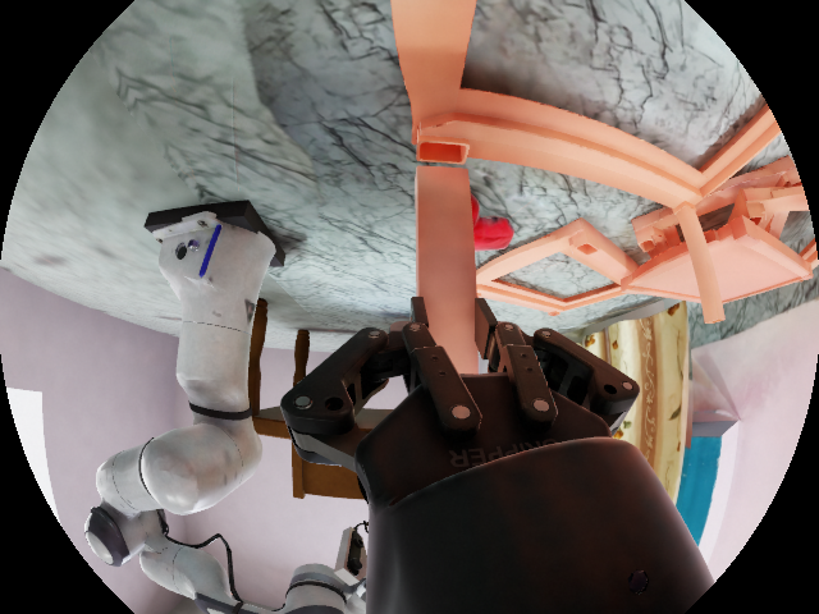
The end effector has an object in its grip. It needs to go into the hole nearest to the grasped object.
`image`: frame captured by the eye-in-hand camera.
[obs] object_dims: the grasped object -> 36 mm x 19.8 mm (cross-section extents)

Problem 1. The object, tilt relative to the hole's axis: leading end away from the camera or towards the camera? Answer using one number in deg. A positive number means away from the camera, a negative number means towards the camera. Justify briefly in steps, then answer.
Leading end at [441, 174]
50 mm back along its center line: [444, 238]
If it were straight, that would be at [443, 233]
The difference has a component of 5.7 px away from the camera
At about 0.76 px/mm, that's 5.7 / 0.76 = 7.5 mm
Its tail end leans asin(7.5 / 50) = 9° that way, so its leading end points towards the camera
Final answer: -9

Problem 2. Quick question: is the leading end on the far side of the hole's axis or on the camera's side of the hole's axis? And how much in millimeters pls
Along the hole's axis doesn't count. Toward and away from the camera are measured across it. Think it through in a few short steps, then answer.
Leading end at [441, 174], hole at [442, 152]
Gap along the axis ≈ 31.0 mm
Pushed straight in, it lands at [439, 146]
Its miss has a component of 6.5 px towards the camera
Scale that way ≈ 0.89 px/mm
Offset = 6.5 / 0.89 = 7.3 mm
Final answer: Camera's side, 7.3 mm

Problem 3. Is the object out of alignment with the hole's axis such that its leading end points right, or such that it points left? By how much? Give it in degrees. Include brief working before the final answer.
Leading end at [441, 174]
50 mm back along its center line: [444, 238]
If it were straight, that would be at [443, 233]
The difference has a component of 0.6 px right
At about 1.56 px/mm, that's 0.6 / 1.56 = 0.4 mm
Its tail end leans asin(0.4 / 50) = 0° that way
Final answer: 0 degrees

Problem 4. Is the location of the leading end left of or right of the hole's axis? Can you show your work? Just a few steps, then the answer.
Leading end at [441, 174], hole at [442, 152]
Gap along the axis ≈ 31.0 mm
Pushed straight in, it lands at [439, 146]
Its miss has a component of 2.7 px left
Scale that way ≈ 1.28 px/mm
Offset = 2.7 / 1.28 = 2.1 mm
Final answer: Left

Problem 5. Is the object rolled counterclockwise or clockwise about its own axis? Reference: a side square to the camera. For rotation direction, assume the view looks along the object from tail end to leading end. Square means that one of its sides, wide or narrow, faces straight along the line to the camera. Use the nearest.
Clockwise
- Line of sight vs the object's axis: 57 degrees
